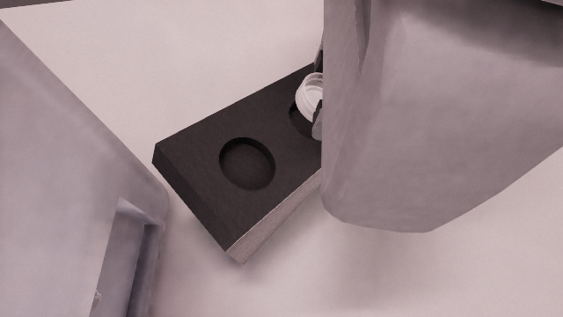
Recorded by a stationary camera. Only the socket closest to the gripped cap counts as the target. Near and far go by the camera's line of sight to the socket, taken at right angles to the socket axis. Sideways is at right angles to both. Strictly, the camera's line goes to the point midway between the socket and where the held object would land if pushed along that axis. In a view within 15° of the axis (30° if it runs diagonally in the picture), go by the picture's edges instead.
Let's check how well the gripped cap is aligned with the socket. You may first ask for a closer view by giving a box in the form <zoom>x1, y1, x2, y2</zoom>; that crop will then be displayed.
<zoom>240, 60, 350, 170</zoom>
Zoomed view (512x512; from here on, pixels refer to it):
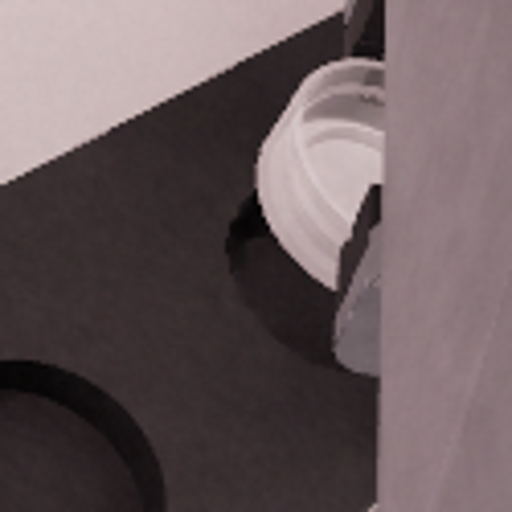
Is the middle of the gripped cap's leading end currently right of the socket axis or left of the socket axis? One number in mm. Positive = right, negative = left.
-2.6
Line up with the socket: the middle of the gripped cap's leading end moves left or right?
Right
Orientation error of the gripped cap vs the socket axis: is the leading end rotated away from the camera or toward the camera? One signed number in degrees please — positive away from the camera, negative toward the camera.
0
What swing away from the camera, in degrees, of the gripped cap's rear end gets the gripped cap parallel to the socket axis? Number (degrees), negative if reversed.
0
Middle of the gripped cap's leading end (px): (359, 212)
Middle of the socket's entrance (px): (332, 275)
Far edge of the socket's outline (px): (381, 215)
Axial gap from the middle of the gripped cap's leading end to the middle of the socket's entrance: 12.7 mm
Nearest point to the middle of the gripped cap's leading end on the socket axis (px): (376, 221)
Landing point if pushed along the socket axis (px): (315, 266)
